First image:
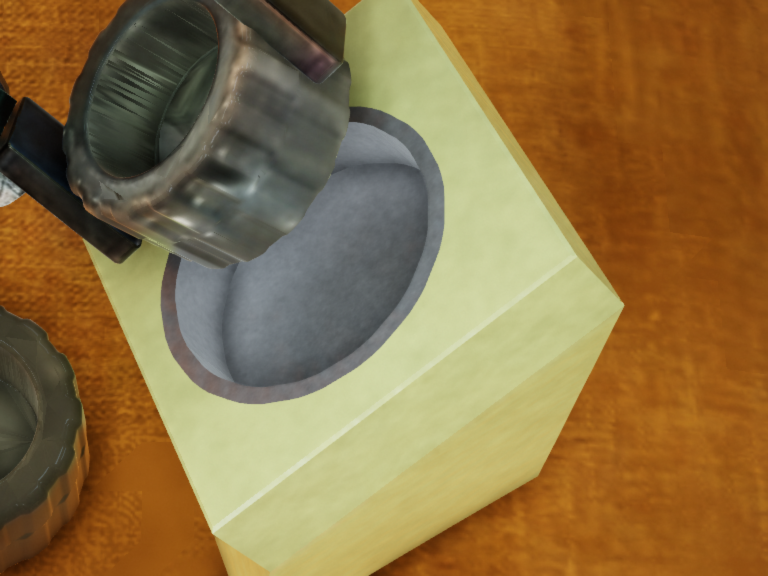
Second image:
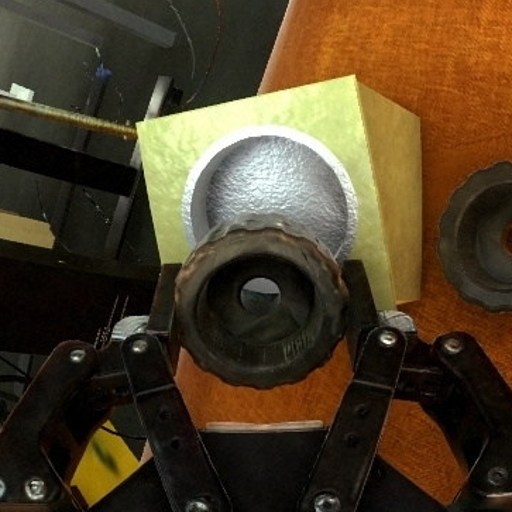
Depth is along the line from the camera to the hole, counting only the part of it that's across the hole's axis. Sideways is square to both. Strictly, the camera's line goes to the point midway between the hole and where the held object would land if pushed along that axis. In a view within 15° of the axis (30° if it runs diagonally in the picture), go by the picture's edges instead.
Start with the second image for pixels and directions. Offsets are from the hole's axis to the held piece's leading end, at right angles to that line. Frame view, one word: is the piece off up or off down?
down

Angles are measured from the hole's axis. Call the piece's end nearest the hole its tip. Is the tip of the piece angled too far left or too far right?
Too far left

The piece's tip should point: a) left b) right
b

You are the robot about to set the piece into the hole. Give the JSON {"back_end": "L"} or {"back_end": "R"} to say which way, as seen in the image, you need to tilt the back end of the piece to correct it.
{"back_end": "L"}
